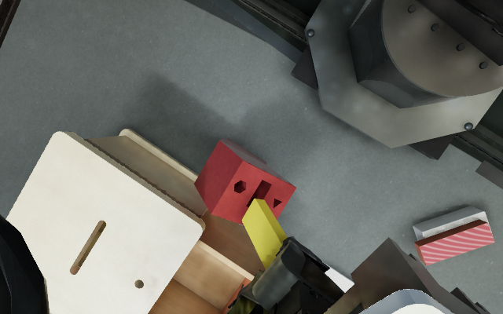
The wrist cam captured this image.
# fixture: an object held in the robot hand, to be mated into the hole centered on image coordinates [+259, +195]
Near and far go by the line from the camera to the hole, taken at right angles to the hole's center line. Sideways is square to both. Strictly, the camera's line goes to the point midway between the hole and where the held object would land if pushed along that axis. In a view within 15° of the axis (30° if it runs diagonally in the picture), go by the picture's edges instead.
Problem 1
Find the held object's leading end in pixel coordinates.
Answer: (252, 209)

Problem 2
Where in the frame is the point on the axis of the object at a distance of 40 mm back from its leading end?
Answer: (273, 247)

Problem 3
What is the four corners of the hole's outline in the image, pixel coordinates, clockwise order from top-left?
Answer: (262, 179), (272, 184), (256, 210), (246, 206)

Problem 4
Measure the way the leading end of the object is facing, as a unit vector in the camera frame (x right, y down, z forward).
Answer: [-0.38, -0.53, 0.76]

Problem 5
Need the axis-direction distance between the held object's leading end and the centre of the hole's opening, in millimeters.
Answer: 9.1 mm

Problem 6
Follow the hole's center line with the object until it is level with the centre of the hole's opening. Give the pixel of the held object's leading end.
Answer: (248, 204)

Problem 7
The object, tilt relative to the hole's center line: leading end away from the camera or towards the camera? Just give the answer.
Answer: Towards

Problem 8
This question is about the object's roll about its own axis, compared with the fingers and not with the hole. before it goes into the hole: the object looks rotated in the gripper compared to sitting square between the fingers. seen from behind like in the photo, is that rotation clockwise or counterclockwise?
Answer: counterclockwise

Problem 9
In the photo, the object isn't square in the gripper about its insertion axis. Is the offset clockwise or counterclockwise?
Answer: Counterclockwise

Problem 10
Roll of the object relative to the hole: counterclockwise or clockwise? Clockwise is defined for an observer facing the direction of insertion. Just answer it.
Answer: Counterclockwise

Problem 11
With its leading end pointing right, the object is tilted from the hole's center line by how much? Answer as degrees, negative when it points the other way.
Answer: 9

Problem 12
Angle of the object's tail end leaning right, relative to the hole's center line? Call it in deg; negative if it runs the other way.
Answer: -9
